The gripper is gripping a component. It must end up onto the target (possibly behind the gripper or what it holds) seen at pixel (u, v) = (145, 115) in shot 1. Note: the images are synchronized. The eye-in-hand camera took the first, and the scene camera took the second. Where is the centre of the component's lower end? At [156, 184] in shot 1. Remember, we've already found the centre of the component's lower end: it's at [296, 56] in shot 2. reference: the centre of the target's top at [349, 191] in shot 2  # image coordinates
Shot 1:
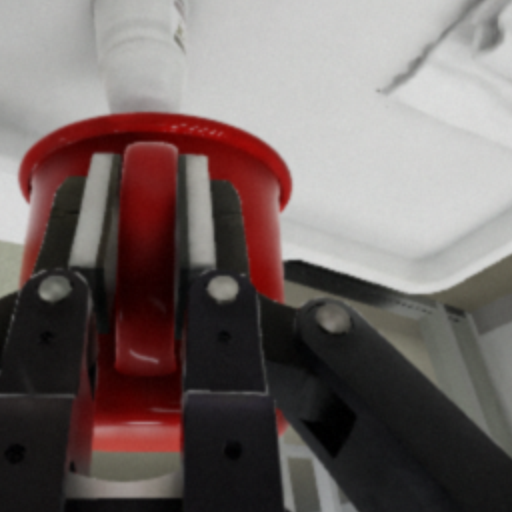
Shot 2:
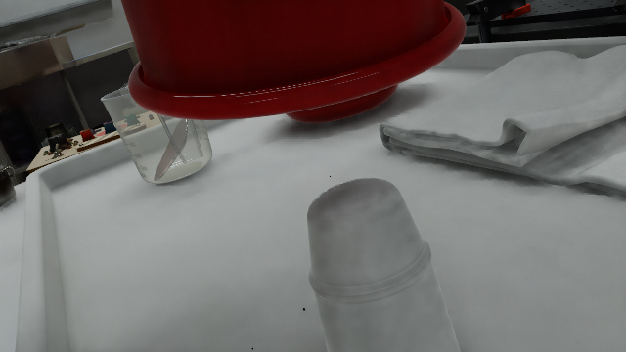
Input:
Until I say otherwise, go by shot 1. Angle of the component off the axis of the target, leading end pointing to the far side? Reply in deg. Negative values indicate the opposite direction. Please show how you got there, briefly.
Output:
Leading end at [156, 184]
50 mm back along its center line: [151, 329]
If it were straight, that would be at [163, 318]
The difference has a component of 12.1 px to the far side
At about 1.46 px/mm, that's 12.1 / 1.46 = 8.3 mm
Its back end leans asin(8.3 / 50) = 10° that way, so its leading end points to the near side
Answer: -10
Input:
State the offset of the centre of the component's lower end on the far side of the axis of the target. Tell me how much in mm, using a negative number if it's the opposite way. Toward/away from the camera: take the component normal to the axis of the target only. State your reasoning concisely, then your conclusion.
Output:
Shot 1: leading end at [156, 184], target at [145, 115]
Shot 2: leading end at [296, 56], target at [349, 191]
Let g be the gap along the axis, d the offset away from shot 1's camera, and s the offset to the right in shot 1
s ≈ 3.3 mm
In shot 1 it looks 23.8 mm out along the axis: 0.71 g + 0.7 d - 0.01 s = 23.8
In shot 2 it looks 40.2 mm out along the axis: 0.93 g - 0.2 d + 0.29 s = 40.2
Solving: g = 40.7 mm, d = -7.2 mm
Answer: -7.2
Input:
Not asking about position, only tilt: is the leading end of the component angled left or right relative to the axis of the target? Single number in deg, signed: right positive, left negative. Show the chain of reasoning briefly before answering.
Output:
Leading end at [156, 184]
50 mm back along its center line: [151, 329]
If it were straight, that would be at [163, 318]
The difference has a component of 11.9 px left
At about 3.36 px/mm, that's 11.9 / 3.36 = 3.5 mm
Its back end leans asin(3.5 / 50) = 4° that way, so its leading end points right
Answer: 4
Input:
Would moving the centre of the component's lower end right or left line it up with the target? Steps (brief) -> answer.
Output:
Leading end at [156, 184], target at [145, 115]
Gap along the axis ≈ 40.5 mm
Pushed straight on, it lands at [153, 102]
Its miss has a component of 8.5 px right
Scale that way ≈ 2.56 px/mm
Offset = 8.5 / 2.56 = 3.3 mm
Answer: Left
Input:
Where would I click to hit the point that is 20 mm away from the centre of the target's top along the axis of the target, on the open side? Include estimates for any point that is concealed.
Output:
[146, 153]
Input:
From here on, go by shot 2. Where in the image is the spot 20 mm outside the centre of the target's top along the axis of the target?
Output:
[331, 127]
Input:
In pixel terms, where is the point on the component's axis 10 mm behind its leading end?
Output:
[289, 20]
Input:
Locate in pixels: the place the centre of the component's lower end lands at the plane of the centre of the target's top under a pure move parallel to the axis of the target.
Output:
[334, 187]
